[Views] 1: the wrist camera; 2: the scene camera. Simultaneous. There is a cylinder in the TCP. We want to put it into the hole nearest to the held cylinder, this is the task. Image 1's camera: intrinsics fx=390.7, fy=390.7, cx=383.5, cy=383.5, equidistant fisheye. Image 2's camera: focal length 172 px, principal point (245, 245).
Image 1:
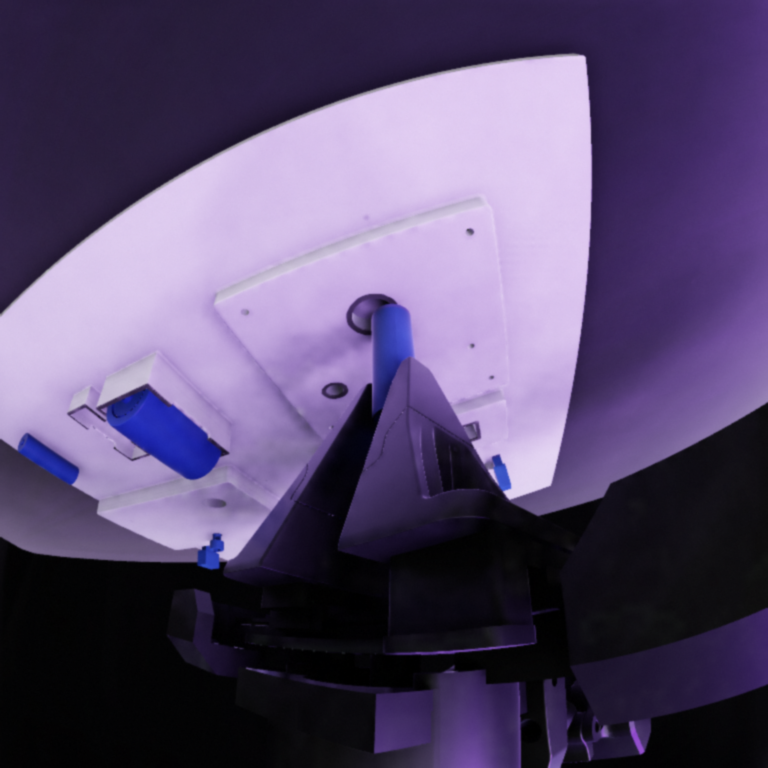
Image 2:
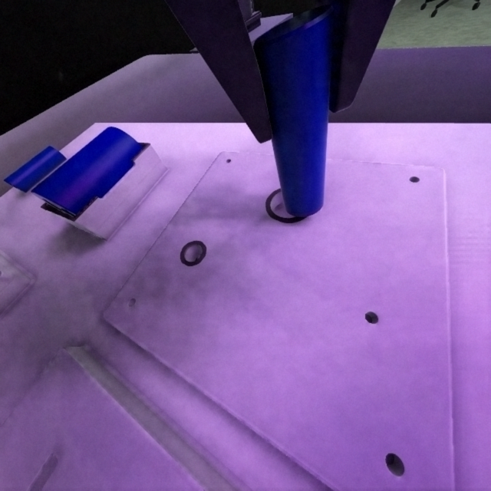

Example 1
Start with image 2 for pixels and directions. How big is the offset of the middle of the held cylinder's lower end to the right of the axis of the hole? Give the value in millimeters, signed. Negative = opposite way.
6.1

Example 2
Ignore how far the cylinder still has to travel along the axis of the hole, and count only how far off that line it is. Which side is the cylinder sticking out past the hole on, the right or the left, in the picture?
right

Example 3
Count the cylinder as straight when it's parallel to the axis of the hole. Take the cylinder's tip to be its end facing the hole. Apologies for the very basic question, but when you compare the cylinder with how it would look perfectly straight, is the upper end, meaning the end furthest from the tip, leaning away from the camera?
Yes

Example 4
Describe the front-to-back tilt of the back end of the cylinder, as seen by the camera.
Leaning away from the camera

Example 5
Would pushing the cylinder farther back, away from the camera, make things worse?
No

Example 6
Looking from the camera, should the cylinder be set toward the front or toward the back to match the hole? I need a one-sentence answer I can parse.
It should be set toward the back.

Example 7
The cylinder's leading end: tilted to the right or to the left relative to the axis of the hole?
Right

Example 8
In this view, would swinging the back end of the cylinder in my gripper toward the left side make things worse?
Yes
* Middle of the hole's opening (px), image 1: (373, 315)
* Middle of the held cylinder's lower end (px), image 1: (391, 318)
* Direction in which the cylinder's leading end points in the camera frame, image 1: [-0.03, -0.78, 0.63]
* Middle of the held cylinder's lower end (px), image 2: (303, 203)
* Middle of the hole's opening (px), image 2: (289, 203)
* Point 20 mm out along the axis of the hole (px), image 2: (289, 164)
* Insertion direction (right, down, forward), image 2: [0.21, 0.48, 0.85]
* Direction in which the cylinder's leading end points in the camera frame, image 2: [0.31, 0.53, 0.78]
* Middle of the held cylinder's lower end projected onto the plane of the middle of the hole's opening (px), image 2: (302, 208)
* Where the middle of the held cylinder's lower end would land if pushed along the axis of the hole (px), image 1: (389, 313)
